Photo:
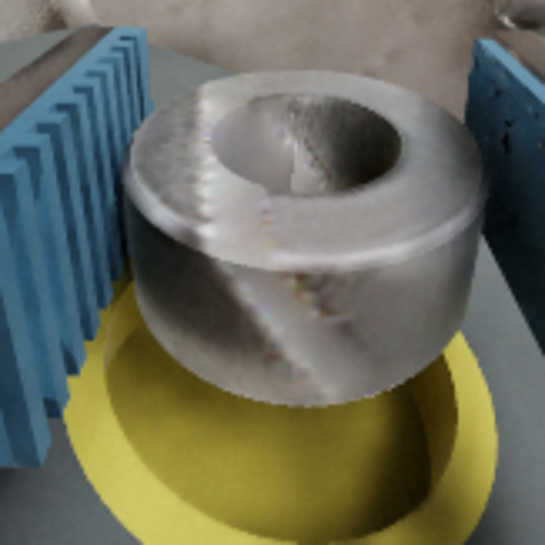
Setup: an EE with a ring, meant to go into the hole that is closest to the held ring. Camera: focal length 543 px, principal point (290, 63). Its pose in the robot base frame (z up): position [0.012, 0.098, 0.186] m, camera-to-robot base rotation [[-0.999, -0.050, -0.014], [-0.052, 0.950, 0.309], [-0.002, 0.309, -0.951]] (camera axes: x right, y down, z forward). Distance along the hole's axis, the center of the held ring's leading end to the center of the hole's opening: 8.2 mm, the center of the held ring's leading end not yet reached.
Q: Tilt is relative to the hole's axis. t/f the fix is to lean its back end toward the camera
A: false
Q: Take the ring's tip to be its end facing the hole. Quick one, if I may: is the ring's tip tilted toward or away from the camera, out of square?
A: Away
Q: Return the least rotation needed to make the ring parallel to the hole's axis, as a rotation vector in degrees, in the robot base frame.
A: [4, -1, -12]
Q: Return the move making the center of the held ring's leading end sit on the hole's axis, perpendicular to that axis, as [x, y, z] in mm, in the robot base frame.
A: [0.2, 0.0, 6.8]
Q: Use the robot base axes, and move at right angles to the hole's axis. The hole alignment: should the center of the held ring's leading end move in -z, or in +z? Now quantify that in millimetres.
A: 6.8 mm +z
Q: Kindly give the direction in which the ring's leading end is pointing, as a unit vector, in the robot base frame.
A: [-0.03, 1.00, -0.07]
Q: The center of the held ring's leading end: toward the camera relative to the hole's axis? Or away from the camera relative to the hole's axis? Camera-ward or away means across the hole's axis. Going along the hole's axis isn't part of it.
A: away
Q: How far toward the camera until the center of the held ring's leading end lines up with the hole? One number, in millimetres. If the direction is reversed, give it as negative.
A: 6.7
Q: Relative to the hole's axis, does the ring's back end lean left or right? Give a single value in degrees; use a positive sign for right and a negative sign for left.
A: -11
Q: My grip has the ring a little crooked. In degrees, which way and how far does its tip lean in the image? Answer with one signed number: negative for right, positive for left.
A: -11°
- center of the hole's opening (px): (285, 342)
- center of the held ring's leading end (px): (301, 254)
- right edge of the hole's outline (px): (458, 402)
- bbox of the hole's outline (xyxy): [105, 232, 457, 543]
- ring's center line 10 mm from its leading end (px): (303, 191)
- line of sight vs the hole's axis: 46°
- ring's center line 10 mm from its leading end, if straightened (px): (319, 189)
